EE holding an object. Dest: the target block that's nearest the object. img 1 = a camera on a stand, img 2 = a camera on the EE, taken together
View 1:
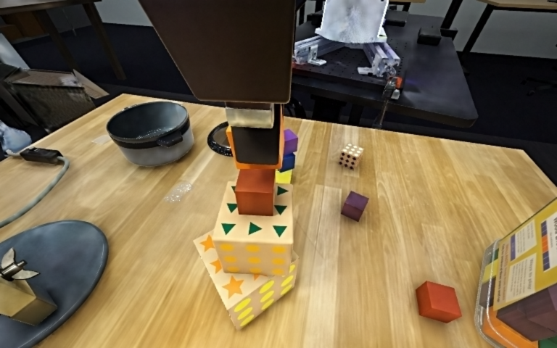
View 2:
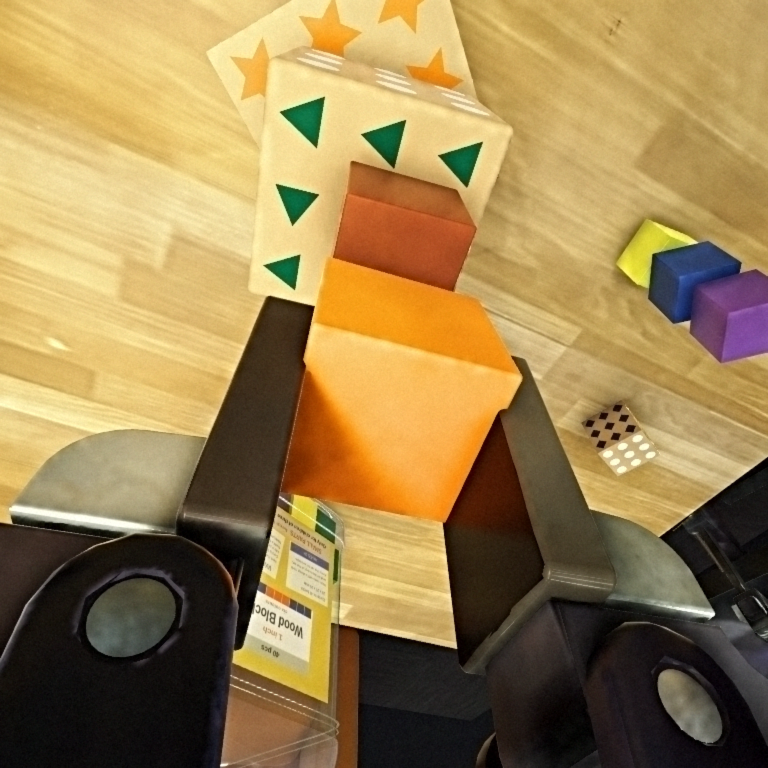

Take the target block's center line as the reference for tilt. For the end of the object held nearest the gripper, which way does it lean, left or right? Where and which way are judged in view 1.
left
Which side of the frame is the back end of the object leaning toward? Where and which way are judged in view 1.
Left
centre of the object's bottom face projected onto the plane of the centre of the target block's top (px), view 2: (379, 290)
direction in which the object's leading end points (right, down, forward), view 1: [0.09, 0.71, 0.69]
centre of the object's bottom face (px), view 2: (382, 346)
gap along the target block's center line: 2.14 cm
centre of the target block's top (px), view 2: (396, 270)
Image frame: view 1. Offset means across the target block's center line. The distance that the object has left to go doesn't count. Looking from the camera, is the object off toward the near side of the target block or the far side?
Near side
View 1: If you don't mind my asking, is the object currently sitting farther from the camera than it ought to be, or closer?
closer
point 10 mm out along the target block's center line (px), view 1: (255, 166)
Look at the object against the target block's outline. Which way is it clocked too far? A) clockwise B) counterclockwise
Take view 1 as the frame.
A
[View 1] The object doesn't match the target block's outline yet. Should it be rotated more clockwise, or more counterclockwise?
It should be rotated more counterclockwise.
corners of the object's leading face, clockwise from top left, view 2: (326, 255), (479, 298), (427, 421), (293, 390)
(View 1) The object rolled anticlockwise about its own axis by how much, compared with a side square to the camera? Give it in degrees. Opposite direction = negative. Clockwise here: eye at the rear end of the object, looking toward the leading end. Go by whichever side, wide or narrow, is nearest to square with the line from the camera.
-14
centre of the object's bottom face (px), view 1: (262, 154)
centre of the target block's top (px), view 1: (256, 177)
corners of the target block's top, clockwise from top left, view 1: (241, 164), (275, 165), (273, 192), (234, 190)
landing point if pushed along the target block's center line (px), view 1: (263, 180)
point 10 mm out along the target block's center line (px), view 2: (398, 293)
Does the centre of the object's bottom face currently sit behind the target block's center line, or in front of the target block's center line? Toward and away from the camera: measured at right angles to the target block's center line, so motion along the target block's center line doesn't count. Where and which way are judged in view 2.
behind
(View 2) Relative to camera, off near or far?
Far
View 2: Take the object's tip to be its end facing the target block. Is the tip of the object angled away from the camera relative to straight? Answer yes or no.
yes
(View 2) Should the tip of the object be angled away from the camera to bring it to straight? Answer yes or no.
no
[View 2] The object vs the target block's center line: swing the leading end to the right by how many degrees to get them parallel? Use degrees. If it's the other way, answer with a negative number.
1
